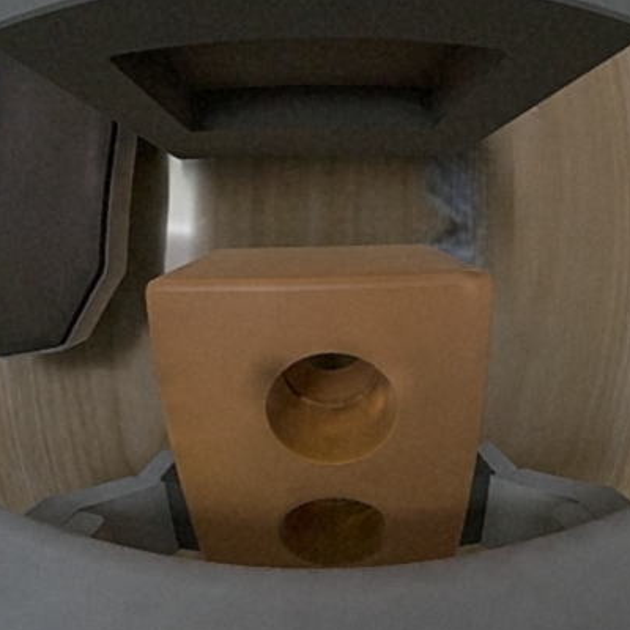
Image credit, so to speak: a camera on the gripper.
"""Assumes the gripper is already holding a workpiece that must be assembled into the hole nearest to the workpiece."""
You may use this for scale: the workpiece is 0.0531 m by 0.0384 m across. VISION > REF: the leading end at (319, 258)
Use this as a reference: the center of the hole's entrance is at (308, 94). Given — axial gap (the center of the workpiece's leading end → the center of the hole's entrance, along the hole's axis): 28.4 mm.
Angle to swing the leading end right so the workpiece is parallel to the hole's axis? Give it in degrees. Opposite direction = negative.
+0.9
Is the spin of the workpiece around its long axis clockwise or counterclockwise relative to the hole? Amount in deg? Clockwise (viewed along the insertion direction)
1.2° counterclockwise
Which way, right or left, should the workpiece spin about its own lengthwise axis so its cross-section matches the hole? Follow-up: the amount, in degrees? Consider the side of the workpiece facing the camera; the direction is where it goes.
1.2° right
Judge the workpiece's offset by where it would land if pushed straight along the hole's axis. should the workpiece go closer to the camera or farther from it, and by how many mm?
closer to the camera, 8.6 mm
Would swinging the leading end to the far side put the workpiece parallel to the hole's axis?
Yes
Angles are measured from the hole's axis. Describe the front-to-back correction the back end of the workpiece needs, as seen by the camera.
Leaning toward the camera
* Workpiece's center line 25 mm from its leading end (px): (323, 381)
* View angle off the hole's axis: 68.6°
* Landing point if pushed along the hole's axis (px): (318, 110)
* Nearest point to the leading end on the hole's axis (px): (308, 260)
